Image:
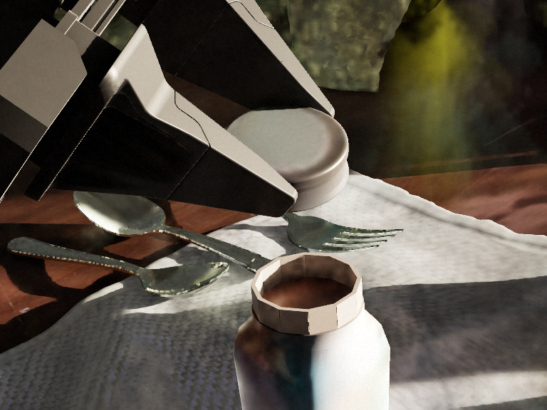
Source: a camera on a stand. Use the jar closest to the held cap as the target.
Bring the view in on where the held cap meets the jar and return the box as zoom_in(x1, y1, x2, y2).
zoom_in(140, 60, 410, 330)
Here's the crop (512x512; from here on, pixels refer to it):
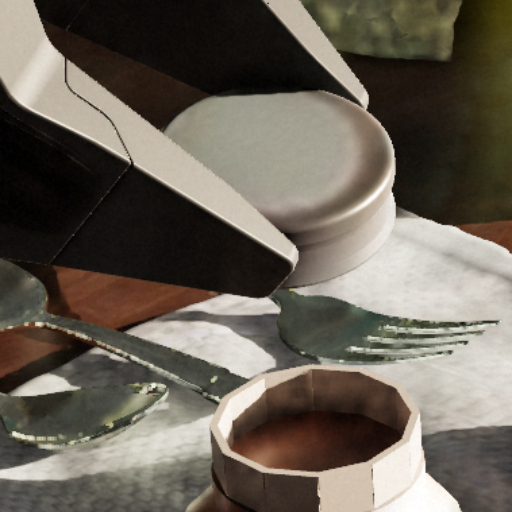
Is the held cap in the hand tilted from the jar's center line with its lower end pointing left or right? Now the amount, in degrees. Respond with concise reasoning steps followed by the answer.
Lower end at [272, 212]
10 mm back along its center line: [272, 166]
If it were straight, that would be at [269, 160]
The difference has a component of 2.6 px right
At about 5.88 px/mm, that's 2.6 / 5.88 = 0.4 mm
Its top leans asin(0.4 / 10) = 2° that way, so its lower end points left
=> Left, 2 degrees
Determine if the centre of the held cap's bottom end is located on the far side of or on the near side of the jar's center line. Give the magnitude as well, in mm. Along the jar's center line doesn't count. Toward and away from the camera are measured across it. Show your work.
Lower end at [272, 212], jar at [314, 418]
Gap along the axis ≈ 30.7 mm
Pushed straight on, it lands at [284, 365]
Its miss has a component of 55.5 px to the far side
Scale that way ≈ 2.99 px/mm
Offset = 55.5 / 2.99 = 18.6 mm
=> Far side, 18.6 mm
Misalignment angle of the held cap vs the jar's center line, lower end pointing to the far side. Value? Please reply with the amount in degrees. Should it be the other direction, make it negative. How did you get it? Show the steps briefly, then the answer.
If it were straight, the held cap would be seen about 62° from end-on
It's seen about 52° from end-on
Its top leans 62 - 52 = 10° to the near side, so its lower end points to the far side
=> 10
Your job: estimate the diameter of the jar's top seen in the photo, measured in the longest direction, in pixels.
207 px
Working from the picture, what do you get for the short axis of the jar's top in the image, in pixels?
110 px
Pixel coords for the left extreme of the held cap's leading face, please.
[150, 217]
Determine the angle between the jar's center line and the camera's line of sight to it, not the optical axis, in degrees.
58 degrees
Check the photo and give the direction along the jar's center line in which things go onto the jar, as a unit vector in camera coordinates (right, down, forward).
[0.07, 0.87, 0.48]
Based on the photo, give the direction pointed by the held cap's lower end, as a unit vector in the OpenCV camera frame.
[0.02, 0.77, 0.64]
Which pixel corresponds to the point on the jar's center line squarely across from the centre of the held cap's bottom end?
[303, 262]
